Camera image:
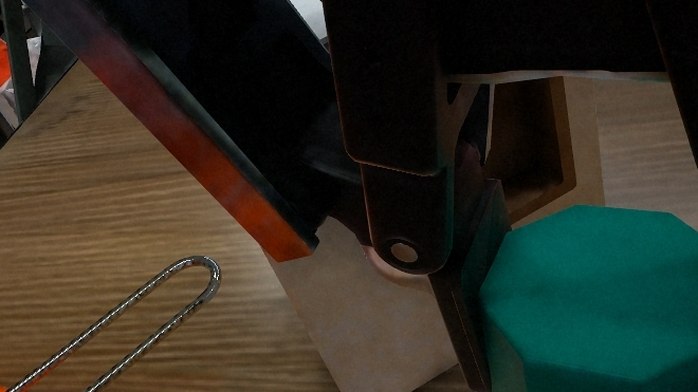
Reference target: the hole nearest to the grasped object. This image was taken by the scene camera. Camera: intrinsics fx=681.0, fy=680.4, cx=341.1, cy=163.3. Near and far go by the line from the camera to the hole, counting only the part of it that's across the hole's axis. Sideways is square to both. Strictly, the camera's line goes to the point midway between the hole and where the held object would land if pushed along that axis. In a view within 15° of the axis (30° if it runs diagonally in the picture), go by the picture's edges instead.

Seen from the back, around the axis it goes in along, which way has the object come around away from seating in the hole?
Clockwise
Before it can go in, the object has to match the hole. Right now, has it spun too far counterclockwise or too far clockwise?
clockwise
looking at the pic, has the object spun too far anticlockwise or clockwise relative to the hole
clockwise
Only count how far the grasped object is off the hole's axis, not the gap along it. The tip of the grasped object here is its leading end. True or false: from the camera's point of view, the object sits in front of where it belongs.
False
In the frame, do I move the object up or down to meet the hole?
up
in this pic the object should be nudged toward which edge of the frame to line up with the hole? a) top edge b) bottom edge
a
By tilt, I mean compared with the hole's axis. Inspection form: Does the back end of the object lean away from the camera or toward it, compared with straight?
The back end leans 7° toward the camera.
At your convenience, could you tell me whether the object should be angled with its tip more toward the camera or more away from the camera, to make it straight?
Toward
